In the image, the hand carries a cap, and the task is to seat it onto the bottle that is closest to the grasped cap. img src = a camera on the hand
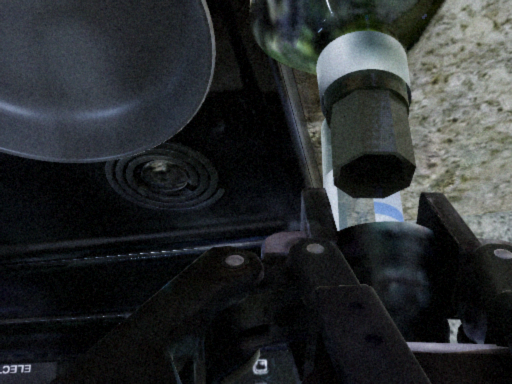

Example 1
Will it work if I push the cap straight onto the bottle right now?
Not yet. Swing the cap's back end 8° closer to the camera, pivoting on its leading end. Then slide it straight on.
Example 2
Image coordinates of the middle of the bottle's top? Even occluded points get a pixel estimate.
(373, 176)
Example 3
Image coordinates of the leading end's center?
(380, 243)
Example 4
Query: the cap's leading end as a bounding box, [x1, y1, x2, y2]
[325, 220, 437, 262]
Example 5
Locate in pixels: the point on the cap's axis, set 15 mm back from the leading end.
(384, 295)
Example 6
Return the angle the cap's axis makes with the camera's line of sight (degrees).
68°
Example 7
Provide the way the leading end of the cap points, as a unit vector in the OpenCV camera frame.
[0.02, -0.89, 0.46]
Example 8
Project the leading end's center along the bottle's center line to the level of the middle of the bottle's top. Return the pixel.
(373, 176)
